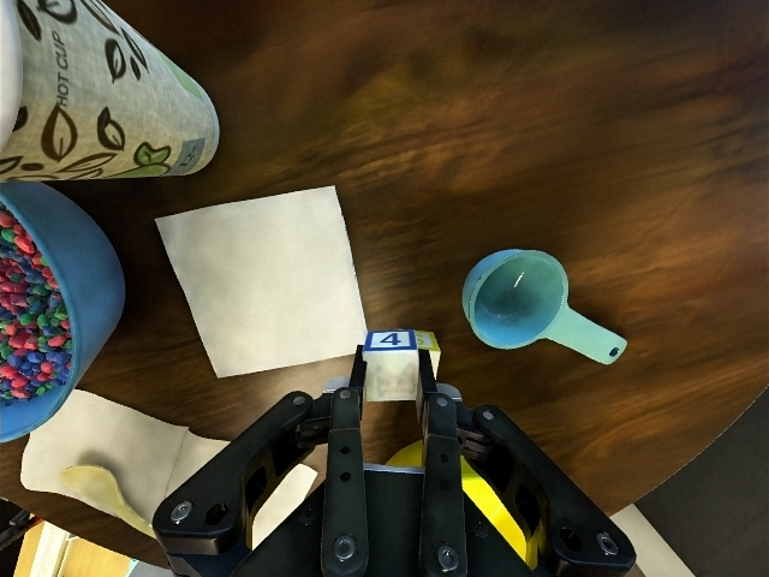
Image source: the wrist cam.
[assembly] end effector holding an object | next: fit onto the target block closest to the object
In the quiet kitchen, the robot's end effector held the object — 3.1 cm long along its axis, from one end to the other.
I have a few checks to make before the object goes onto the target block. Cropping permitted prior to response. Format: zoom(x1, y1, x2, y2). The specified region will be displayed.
zoom(290, 280, 440, 430)
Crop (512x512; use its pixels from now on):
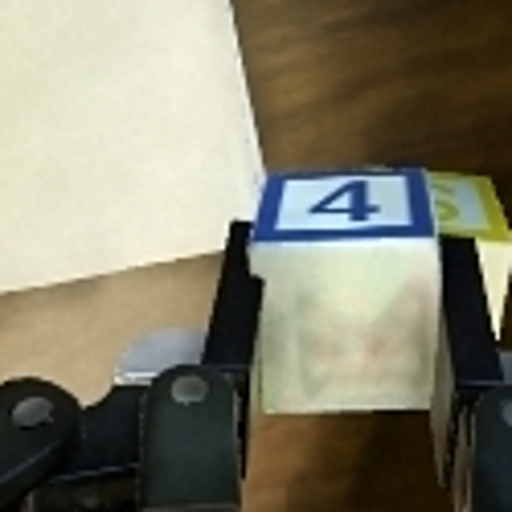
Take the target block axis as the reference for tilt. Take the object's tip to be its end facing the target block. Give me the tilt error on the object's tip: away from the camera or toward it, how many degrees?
Away from the camera, 5°
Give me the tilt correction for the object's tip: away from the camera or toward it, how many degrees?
Toward the camera, 5°
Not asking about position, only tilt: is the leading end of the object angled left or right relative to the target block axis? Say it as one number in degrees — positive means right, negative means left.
1
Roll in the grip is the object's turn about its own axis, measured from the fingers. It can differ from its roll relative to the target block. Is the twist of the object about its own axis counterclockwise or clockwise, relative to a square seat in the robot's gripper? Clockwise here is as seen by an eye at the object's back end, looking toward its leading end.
counterclockwise
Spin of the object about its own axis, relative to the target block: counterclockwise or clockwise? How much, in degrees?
counterclockwise, 10°
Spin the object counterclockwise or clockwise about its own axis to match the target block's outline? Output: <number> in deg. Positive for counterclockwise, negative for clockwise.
-10
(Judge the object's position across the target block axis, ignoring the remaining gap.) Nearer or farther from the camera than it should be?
nearer
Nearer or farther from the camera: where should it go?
farther
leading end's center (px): (350, 244)
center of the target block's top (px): (429, 304)
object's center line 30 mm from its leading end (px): (350, 326)
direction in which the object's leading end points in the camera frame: [0.03, -0.21, 0.98]
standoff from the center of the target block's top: 0.23 cm
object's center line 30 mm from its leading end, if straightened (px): (355, 339)
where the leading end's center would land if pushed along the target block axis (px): (350, 238)
